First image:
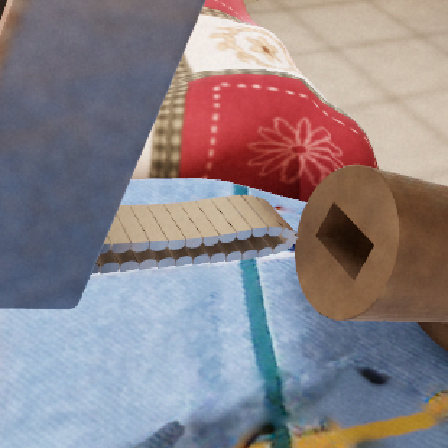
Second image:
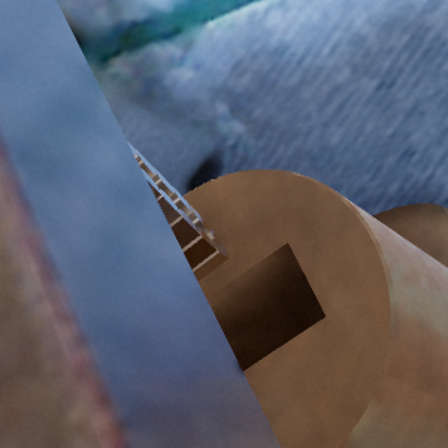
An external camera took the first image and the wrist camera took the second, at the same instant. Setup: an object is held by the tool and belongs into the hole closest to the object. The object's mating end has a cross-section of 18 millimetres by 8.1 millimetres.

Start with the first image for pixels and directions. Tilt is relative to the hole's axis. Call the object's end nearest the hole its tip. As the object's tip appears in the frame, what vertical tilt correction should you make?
Tip tilted down
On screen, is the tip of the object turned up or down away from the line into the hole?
up
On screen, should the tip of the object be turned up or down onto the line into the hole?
down
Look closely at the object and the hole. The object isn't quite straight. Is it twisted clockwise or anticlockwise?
anticlockwise
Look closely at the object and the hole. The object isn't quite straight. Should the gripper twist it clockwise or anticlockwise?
clockwise
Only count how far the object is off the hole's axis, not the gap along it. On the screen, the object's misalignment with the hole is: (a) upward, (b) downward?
(a) upward
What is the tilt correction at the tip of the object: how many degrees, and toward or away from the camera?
11° away from the camera
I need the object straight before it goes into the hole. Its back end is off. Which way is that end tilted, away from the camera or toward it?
Away from the camera.
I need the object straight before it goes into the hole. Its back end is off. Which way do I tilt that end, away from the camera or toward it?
Toward the camera.
